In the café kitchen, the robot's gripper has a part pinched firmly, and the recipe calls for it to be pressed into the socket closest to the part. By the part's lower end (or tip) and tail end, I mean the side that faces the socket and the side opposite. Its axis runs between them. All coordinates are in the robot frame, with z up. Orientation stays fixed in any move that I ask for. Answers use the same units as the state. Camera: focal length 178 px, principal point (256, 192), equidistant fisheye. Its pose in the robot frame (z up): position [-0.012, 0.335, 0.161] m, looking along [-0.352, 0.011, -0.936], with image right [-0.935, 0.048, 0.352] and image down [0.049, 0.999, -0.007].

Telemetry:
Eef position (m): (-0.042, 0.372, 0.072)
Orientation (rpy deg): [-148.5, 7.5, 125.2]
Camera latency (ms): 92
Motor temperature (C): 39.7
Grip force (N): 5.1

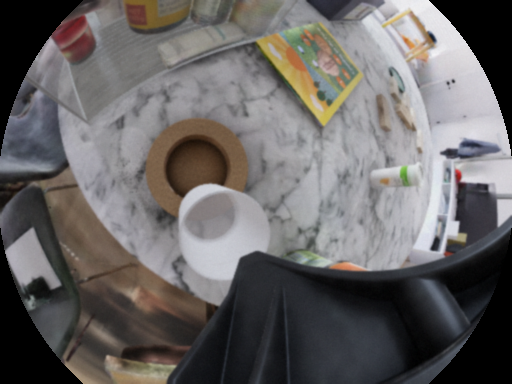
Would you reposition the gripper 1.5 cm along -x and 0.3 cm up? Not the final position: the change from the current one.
(-0.015, 0.000, 0.003)

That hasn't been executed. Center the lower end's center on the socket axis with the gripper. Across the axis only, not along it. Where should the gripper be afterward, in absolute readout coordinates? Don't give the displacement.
(-0.035, 0.338, 0.072)
